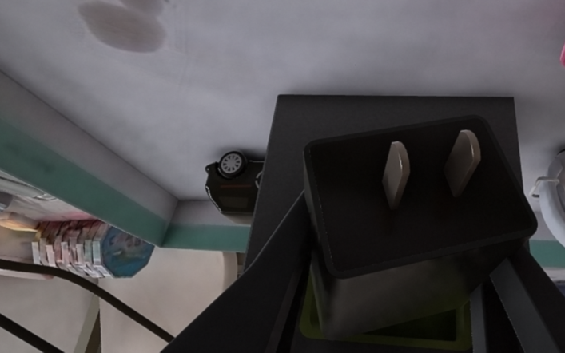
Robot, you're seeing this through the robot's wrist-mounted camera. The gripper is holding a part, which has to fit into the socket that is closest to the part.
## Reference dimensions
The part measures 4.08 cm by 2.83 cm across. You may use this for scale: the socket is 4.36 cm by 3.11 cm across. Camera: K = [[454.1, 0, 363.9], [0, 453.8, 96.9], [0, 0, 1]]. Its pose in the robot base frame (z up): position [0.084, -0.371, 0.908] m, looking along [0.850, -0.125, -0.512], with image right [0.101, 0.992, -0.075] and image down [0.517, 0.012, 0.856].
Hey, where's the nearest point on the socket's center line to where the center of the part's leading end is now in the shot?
(386, 272)
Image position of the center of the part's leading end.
(384, 270)
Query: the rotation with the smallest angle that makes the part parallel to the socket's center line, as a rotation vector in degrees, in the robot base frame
[0, 8, 10]
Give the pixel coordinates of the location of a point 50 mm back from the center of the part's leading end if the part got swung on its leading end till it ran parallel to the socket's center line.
(368, 219)
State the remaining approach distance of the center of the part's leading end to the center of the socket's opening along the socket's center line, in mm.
Can't tell exactly when looking along the axis: roughly 0 to 10 mm. A look from the side would help.
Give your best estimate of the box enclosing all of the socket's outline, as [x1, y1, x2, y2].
[308, 220, 464, 342]
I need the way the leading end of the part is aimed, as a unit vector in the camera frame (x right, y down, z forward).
[-0.09, 0.62, 0.78]
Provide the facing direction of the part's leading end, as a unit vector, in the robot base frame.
[0.97, -0.18, 0.14]
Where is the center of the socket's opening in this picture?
(387, 276)
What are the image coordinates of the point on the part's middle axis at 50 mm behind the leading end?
(415, 188)
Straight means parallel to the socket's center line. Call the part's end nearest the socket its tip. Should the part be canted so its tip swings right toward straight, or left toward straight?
Right
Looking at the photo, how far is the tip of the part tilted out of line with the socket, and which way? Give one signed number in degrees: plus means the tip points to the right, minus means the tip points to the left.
-11°
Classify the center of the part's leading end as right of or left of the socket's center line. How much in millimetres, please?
0 mm
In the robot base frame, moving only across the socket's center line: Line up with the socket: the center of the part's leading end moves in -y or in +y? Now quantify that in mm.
0 mm
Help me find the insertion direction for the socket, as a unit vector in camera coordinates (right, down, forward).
[0.10, 0.52, 0.85]
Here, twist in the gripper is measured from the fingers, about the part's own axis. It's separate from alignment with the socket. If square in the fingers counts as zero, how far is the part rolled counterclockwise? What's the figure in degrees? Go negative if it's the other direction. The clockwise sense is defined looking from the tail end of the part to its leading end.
19
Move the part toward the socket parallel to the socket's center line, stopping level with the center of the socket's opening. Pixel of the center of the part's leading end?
(386, 275)
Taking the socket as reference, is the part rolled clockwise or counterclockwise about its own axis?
Counterclockwise
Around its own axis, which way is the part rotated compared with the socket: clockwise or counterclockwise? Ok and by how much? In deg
Counterclockwise, 19 degrees
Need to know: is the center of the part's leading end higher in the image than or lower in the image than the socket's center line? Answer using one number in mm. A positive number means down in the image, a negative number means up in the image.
0
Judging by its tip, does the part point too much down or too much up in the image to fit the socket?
down
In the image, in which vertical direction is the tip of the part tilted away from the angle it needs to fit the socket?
Down
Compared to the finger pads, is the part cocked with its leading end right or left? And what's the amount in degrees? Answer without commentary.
0 degrees
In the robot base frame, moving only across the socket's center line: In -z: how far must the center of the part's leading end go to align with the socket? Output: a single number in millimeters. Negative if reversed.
0
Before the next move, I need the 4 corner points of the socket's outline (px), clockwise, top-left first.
(321, 220), (461, 227), (464, 342), (308, 329)
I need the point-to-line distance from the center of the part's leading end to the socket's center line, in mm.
1 mm
